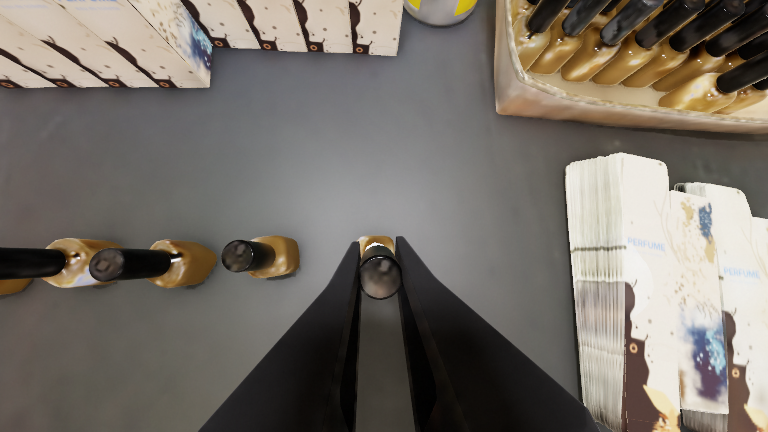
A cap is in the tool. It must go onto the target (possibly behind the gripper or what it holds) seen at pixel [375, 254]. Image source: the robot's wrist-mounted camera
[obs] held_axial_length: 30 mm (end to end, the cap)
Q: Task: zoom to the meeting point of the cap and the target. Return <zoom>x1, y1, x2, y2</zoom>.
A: <zoom>330, 220, 430, 320</zoom>
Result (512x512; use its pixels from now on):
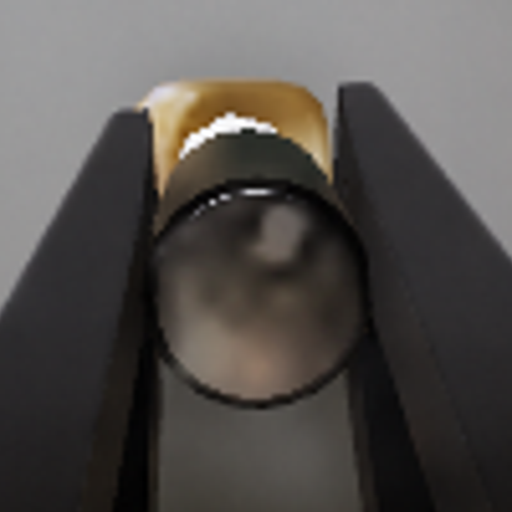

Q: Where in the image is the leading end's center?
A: (247, 214)

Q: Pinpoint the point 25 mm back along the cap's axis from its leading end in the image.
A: (256, 280)

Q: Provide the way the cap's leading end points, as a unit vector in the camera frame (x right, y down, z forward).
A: [-0.05, -0.01, 1.00]

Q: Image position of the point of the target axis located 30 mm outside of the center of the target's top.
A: (242, 170)

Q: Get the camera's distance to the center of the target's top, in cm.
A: 13.0 cm

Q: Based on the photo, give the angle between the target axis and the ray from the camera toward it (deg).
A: 1 degree

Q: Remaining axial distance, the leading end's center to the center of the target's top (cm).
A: Can't tell exactly from nearly end-on: probably 0.9 to 2.3 cm. A side view would settle it.

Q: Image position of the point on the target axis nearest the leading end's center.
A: (237, 174)

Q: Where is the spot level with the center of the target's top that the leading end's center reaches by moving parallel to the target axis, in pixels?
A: (244, 212)

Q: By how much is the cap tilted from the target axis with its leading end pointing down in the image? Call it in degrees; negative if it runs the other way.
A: -10

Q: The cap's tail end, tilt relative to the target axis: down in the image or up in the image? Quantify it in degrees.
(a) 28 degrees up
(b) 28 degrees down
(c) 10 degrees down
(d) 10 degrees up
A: c

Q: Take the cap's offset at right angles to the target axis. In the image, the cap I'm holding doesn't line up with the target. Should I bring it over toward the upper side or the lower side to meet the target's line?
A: upper

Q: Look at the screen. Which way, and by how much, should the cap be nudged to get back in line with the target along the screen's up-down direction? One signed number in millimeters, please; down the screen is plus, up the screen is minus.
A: -4 mm

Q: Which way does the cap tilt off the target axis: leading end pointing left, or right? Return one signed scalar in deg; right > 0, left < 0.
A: 0
